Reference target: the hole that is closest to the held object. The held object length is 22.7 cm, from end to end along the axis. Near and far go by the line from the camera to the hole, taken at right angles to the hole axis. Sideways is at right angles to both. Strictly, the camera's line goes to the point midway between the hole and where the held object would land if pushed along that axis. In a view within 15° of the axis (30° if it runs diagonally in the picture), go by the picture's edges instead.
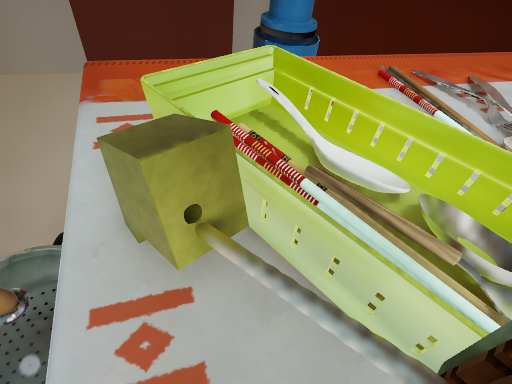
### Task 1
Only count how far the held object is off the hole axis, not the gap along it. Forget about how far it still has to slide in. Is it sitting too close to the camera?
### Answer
No

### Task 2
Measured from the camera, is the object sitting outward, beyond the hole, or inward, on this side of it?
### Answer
Outward

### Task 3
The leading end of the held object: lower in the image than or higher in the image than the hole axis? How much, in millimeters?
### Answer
2.9 mm lower

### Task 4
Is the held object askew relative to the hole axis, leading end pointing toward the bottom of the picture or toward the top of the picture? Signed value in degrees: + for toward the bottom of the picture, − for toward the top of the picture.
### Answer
0
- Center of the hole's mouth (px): [192, 214]
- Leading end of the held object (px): [200, 228]
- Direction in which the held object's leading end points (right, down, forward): [-0.67, -0.29, 0.69]
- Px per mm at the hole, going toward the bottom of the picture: 2.9
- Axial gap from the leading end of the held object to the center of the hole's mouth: 1.4 mm
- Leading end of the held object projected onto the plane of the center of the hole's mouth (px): [198, 227]
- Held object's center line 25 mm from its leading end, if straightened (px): [244, 258]
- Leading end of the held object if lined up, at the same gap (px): [194, 215]
